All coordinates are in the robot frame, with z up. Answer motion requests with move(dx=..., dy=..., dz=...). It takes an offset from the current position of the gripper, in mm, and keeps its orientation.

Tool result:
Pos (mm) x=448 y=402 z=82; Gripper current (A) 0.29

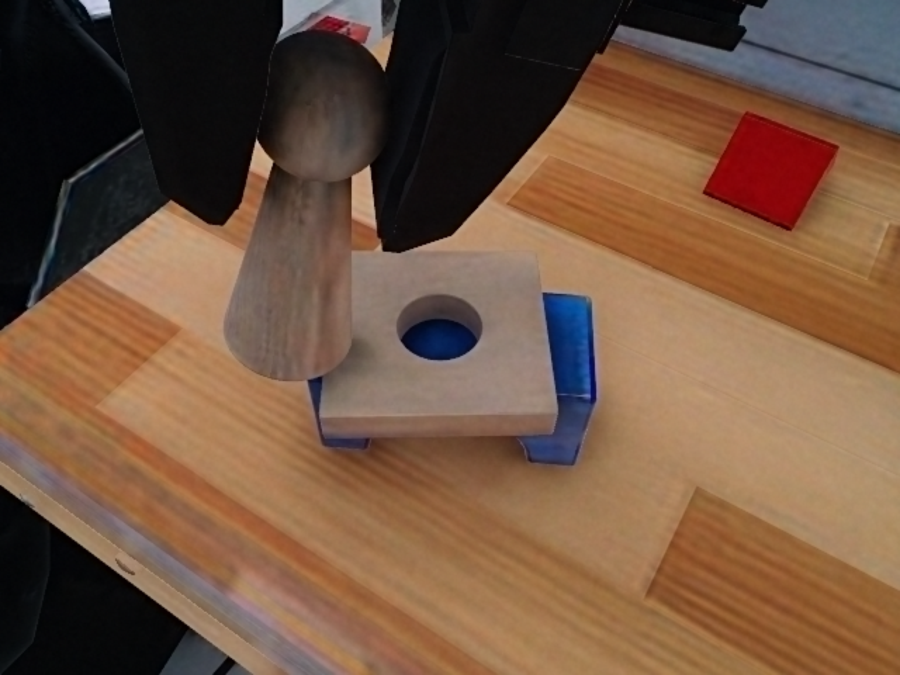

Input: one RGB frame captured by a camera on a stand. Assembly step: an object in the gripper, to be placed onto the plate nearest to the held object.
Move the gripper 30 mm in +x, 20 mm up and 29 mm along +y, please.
move(dx=30, dy=29, dz=20)
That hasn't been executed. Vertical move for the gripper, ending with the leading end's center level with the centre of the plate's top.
move(dx=0, dy=0, dz=-8)
